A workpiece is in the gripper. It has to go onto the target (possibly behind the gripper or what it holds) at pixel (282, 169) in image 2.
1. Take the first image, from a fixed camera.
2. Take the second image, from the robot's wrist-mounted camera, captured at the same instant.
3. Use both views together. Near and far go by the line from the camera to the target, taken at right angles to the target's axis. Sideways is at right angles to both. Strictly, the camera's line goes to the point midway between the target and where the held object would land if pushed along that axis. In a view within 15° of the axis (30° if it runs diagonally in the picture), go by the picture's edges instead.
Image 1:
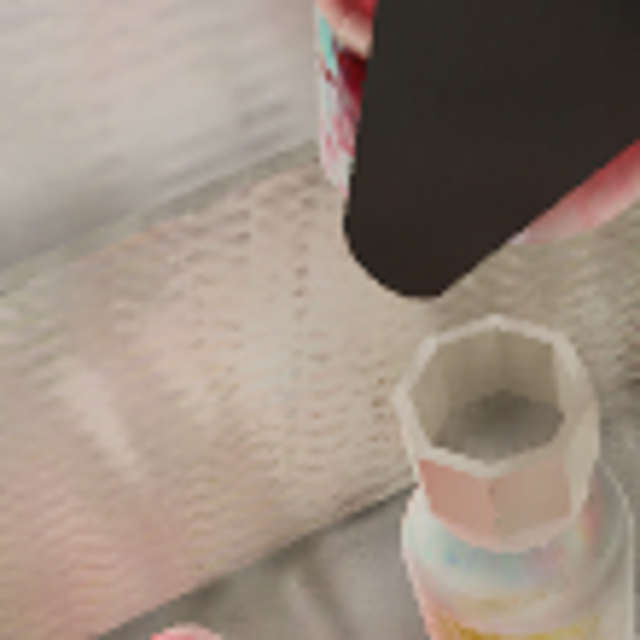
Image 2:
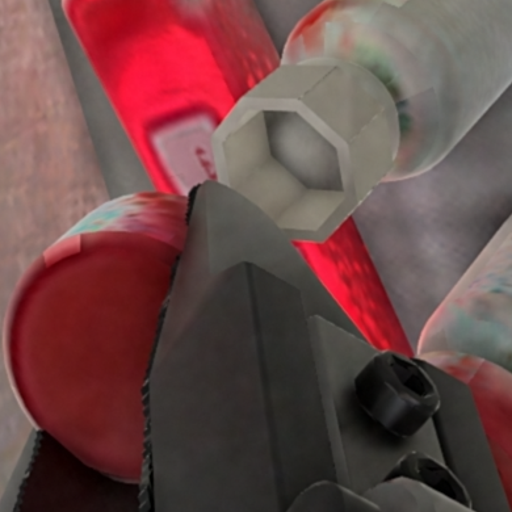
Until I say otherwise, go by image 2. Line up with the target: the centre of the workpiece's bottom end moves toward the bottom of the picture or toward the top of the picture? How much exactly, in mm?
2.1 mm up
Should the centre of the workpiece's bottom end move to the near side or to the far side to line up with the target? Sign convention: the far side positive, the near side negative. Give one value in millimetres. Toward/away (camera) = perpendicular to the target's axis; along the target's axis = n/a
0.6
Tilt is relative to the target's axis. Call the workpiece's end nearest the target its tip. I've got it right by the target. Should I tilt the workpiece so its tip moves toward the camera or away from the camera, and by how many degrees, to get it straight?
Tip toward the camera, 16°
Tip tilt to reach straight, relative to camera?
16° toward the camera.
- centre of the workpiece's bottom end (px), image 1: (482, 156)
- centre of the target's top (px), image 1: (492, 391)
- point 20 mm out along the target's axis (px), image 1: (466, 235)
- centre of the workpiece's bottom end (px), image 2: (167, 308)
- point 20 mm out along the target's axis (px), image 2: (192, 253)
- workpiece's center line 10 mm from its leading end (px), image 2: (132, 350)
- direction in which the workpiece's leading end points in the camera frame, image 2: [0.32, -0.15, 0.93]
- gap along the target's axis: 28.4 mm
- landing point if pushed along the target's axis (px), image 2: (299, 181)
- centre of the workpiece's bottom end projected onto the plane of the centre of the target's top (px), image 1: (517, 395)
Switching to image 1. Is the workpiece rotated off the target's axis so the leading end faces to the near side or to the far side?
near side
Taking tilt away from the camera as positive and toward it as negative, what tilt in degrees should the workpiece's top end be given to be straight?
-11°
